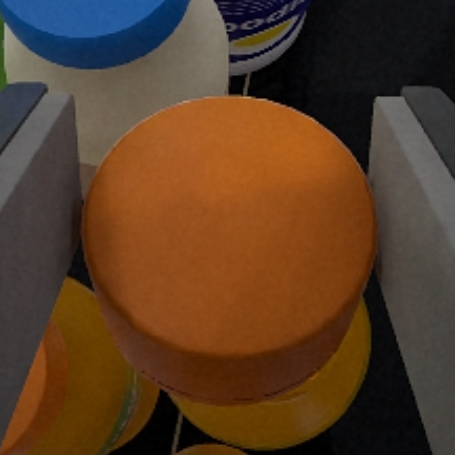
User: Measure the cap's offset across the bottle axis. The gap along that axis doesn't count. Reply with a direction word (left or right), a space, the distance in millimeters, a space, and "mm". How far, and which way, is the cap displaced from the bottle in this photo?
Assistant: left 8.5 mm
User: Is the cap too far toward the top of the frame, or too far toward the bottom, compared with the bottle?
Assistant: Too far toward the top
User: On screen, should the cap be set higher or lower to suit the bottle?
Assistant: lower
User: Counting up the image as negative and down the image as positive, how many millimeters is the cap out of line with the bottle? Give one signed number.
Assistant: -2.1 mm
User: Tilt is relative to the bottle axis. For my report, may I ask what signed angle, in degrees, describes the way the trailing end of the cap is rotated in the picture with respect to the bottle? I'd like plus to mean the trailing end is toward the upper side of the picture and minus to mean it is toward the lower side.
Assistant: +15°
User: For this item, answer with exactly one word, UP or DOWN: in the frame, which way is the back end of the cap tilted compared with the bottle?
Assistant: UP
